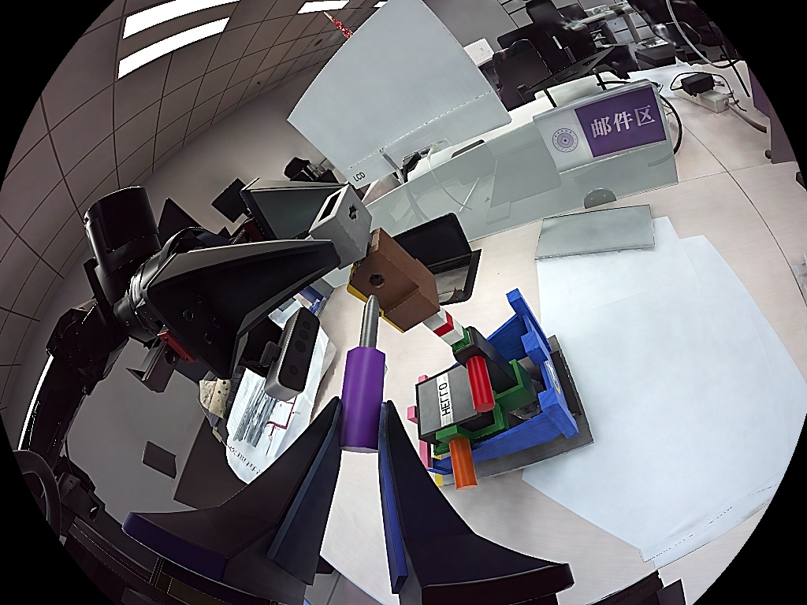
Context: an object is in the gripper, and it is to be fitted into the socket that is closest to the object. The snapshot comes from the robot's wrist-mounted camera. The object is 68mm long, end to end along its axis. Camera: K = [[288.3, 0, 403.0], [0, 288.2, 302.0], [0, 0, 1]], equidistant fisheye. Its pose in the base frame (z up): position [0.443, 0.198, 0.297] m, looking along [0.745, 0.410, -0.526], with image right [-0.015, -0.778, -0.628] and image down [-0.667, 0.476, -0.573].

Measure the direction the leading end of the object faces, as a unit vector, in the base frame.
[0.98, -0.15, 0.12]
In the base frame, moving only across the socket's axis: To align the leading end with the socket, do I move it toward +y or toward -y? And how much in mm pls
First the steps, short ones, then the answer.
Move to the right ≈ 0.9 mm, along [0.00, -0.69, -0.73]
Move away from the viewer ≈ 4.5 mm, along [0.00, 0.73, -0.69]
y: 0.9 × -0.69 + 4.5 × 0.73 = 2.7 mm
So: +y, 2.7 mm
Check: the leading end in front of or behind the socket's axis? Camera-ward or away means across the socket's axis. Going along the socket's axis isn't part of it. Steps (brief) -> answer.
Leading end at (373, 297), socket at (376, 280)
Gap along the axis ≈ 18.1 mm
Pushed straight in, it lands at (375, 273)
Its miss has a component of 7.0 px toward the viewer
Scale that way ≈ 1.55 px/mm
Offset = 7.0 / 1.55 = 4.5 mm
So: in front
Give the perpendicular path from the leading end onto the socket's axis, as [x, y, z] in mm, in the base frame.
[0.0, 2.7, -3.7]
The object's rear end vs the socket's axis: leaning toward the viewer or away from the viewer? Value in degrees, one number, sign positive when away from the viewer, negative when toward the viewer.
10
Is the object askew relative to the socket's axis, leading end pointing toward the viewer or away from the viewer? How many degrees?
toward, 10°
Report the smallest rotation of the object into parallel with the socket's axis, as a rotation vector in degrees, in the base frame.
[0, 6, 8]
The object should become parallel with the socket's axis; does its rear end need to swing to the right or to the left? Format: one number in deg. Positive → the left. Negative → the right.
-1
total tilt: 11°
